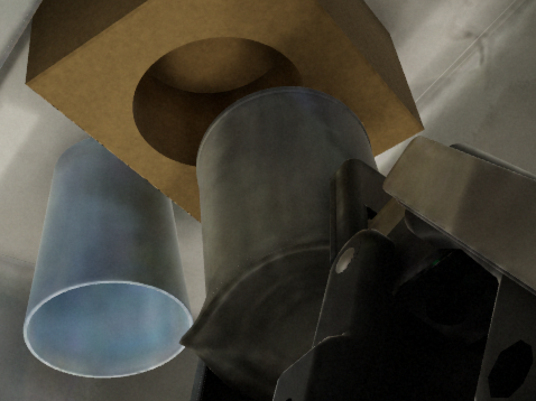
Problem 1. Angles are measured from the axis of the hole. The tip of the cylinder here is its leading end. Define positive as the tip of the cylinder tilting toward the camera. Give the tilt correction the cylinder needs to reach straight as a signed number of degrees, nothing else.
14
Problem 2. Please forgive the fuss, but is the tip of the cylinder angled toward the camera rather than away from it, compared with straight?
No
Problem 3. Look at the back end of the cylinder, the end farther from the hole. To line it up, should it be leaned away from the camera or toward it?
Away
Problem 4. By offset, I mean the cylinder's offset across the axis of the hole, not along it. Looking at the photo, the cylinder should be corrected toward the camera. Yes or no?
Yes
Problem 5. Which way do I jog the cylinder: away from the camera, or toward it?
toward
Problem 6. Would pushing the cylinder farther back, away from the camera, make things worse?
Yes
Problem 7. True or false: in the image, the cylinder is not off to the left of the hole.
True
